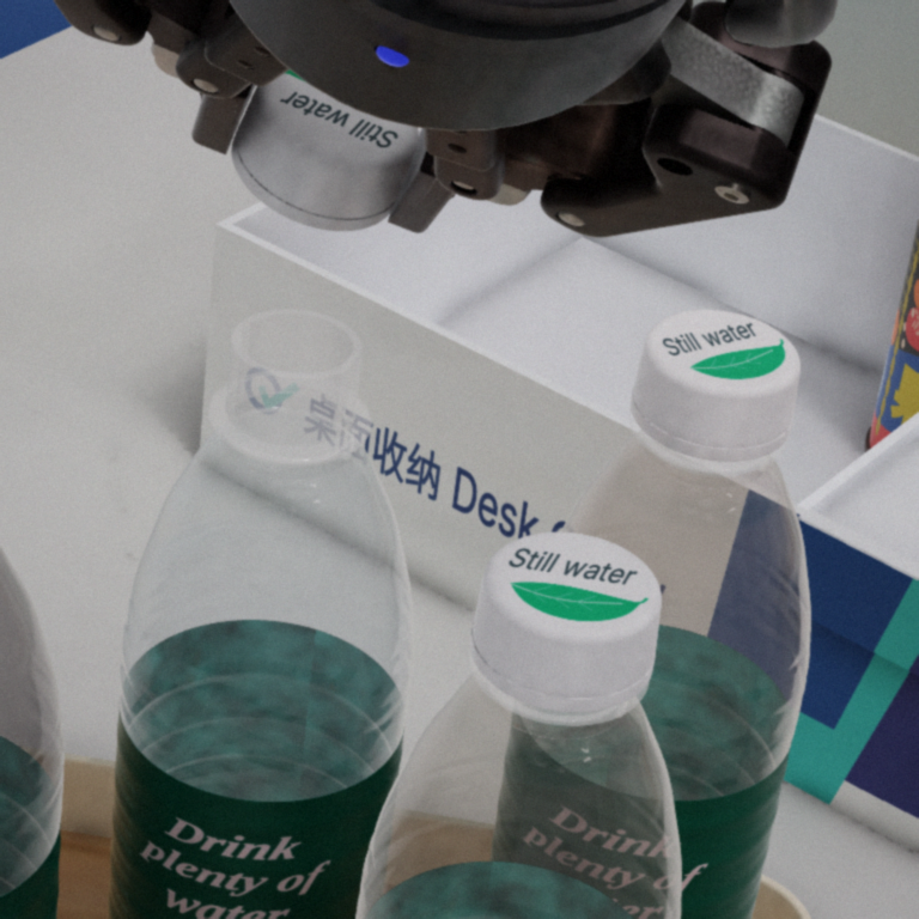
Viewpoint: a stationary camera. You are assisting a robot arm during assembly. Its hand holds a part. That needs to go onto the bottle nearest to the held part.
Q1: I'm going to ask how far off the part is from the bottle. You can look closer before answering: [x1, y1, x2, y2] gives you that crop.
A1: [150, 30, 660, 540]
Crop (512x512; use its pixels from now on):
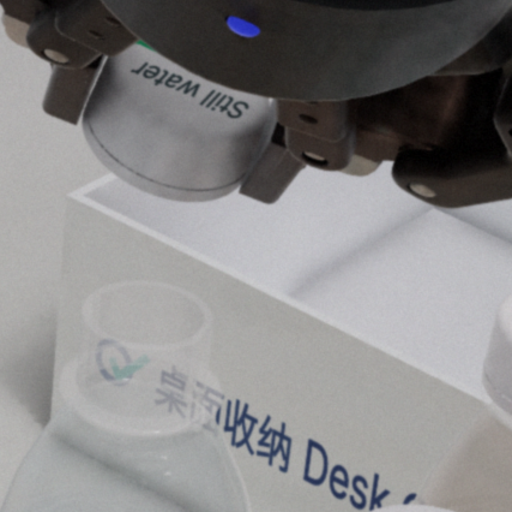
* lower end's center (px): [164, 143]
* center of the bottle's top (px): [147, 313]
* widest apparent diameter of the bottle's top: 131 px
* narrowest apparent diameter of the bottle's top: 70 px
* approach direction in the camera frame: [-0.11, 0.82, 0.56]
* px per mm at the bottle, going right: 5.2
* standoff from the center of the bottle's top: 35.0 mm
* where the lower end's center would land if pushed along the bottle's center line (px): [150, 302]

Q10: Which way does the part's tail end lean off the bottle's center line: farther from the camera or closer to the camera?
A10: closer

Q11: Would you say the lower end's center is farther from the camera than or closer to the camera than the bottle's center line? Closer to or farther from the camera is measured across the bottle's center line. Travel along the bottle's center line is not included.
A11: farther

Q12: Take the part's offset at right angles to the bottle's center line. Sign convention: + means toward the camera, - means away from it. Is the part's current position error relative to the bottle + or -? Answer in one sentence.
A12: The error is -.

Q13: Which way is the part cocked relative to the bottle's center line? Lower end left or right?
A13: left

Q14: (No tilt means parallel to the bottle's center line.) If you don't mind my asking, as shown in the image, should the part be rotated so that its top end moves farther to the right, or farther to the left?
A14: Its top end should move 13° farther to the left.
